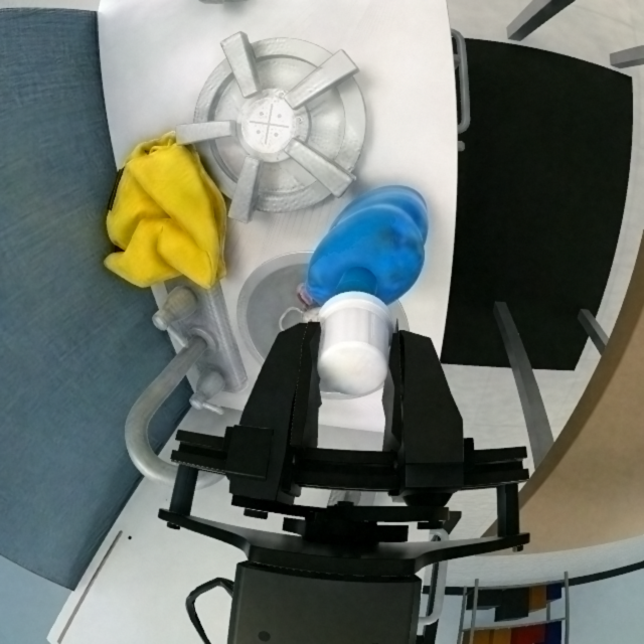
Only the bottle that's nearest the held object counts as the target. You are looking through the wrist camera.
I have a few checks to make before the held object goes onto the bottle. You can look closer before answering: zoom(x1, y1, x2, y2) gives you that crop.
zoom(310, 250, 440, 380)
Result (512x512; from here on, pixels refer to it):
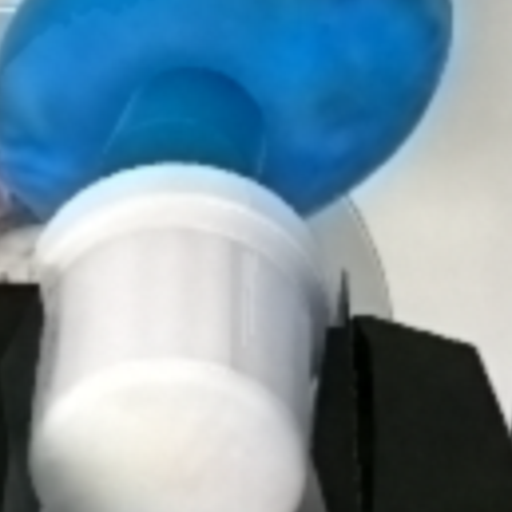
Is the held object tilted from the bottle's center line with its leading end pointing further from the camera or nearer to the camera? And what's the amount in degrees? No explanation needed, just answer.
2° further
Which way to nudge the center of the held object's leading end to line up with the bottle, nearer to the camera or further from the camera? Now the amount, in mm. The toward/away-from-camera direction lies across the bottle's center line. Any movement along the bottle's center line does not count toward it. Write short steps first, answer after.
Leading end at (177, 292), bottle at (175, 187)
Gap along the axis ≈ 19.1 mm
Pushed straight on, it lands at (211, 185)
Its miss has a component of 13.4 px nearer to the camera
Scale that way ≈ 8.77 px/mm
Offset = 13.4 / 8.77 = 1.5 mm
Answer: 1.5 mm further
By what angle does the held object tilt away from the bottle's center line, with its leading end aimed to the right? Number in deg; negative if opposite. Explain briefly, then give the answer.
Leading end at (177, 292)
20 mm back along its center line: (170, 446)
If it were straight, that would be at (129, 443)
The difference has a component of 40.1 px to the right
At about 13.83 px/mm, that's 40.1 / 13.83 = 2.9 mm
Its rear end leans asin(2.9 / 20) = 8° that way, so its leading end points to the left
Answer: -8
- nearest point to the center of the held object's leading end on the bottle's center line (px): (136, 294)
